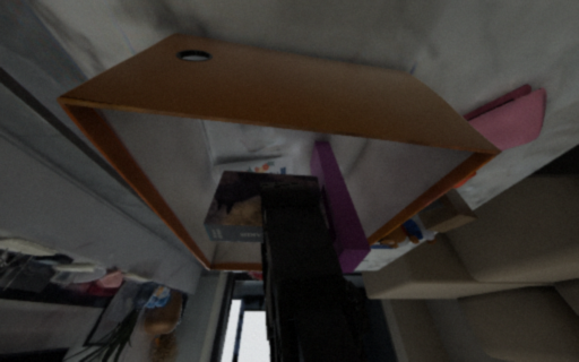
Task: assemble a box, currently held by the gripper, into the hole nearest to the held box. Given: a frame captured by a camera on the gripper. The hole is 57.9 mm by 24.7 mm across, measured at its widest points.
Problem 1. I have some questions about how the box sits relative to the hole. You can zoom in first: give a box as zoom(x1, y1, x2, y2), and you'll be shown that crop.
zoom(180, 80, 370, 270)
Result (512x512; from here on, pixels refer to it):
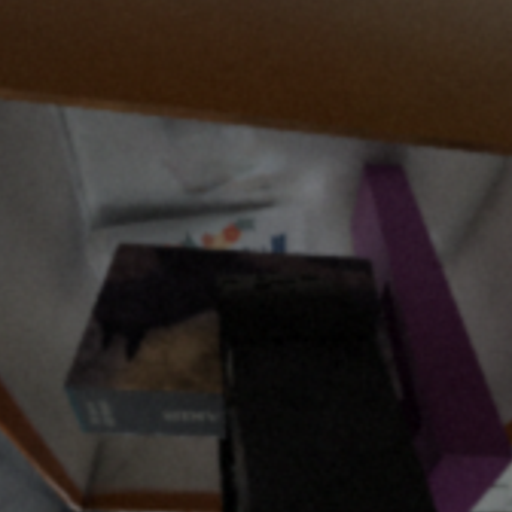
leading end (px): (377, 341)
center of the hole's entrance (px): (392, 364)
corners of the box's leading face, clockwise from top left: (371, 257), (404, 398), (383, 441), (358, 302)
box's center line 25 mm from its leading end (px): (300, 337)
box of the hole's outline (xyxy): [372, 277, 422, 467]
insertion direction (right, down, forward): [0.99, 0.07, 0.08]
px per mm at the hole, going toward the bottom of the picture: 3.1
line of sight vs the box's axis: 73.9 deg
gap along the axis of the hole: 6.4 mm
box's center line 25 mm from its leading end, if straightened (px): (300, 336)
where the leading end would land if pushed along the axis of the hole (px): (396, 342)
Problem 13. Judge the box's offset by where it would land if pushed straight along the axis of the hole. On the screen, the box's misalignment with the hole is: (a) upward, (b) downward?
(a) upward
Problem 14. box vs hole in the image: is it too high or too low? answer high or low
high
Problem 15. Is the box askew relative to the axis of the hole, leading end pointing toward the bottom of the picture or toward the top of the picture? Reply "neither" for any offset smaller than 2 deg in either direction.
neither
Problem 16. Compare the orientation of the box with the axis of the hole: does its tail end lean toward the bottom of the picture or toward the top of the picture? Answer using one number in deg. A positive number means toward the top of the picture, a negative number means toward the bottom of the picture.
-0.9
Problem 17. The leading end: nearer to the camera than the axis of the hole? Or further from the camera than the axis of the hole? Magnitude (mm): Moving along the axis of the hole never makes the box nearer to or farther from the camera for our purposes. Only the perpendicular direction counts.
Can't tell exactly from this view: probably between 12.0 mm nearer and 2.0 mm further. A closer look or another angle would help.
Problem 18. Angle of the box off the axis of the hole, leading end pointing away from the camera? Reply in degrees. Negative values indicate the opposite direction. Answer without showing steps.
1.0
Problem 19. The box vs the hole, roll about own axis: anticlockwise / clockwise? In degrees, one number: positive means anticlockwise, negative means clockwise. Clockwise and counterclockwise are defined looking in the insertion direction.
-1.5
